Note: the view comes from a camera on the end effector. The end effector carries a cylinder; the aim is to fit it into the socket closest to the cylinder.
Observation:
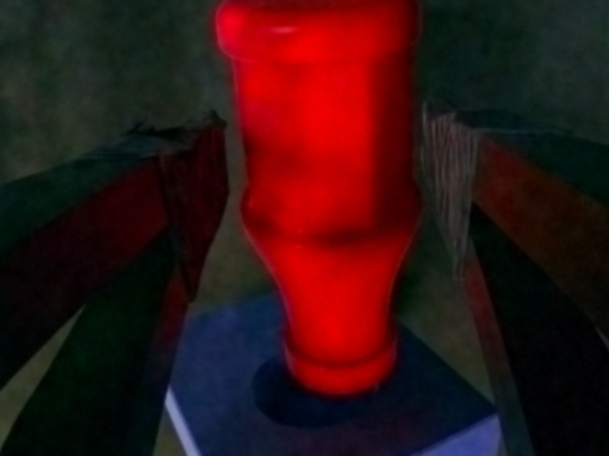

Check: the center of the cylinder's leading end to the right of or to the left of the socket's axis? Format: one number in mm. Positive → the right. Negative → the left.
6

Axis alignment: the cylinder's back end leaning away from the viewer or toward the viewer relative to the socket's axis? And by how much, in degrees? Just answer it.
5.3° toward

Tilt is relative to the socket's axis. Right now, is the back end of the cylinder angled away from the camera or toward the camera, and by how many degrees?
Toward the camera, 5.3 degrees

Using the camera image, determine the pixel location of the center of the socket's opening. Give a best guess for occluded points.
[314, 382]

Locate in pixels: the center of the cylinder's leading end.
[341, 357]

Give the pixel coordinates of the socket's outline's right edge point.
[377, 377]

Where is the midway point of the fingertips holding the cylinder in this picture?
[326, 126]

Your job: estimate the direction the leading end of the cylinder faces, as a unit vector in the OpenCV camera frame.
[0.06, 0.86, 0.51]

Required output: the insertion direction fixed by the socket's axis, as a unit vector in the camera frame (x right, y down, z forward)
[0.07, 0.90, 0.43]

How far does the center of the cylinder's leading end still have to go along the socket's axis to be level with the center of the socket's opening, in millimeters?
7 mm

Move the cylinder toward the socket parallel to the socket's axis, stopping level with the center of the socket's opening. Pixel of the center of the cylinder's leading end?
[343, 381]
